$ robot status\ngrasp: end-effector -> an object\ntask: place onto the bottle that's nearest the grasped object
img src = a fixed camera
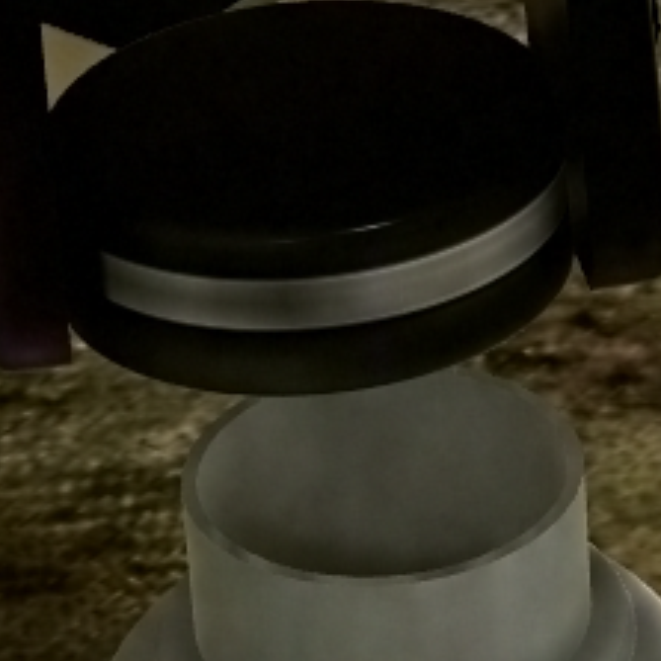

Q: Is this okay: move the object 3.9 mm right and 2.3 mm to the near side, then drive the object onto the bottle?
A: Not yet. Swing the object's rear end 4 degrees to the near side, pivoting on its leading end. Then make that move, and slide it straight on.
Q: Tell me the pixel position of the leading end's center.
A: (316, 273)
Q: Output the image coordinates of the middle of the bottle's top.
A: (382, 469)
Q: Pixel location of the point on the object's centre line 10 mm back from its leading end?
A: (304, 157)
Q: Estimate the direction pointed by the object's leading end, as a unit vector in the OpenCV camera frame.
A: [0.07, 0.86, 0.51]
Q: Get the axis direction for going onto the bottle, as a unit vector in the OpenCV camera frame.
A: [0.06, 0.82, 0.57]
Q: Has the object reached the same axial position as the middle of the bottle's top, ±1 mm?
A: no
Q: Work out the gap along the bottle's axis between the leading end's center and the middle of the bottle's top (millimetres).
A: 17.1 mm
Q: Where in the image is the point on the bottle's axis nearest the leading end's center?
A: (367, 284)
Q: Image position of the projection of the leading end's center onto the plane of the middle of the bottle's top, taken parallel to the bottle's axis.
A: (331, 457)
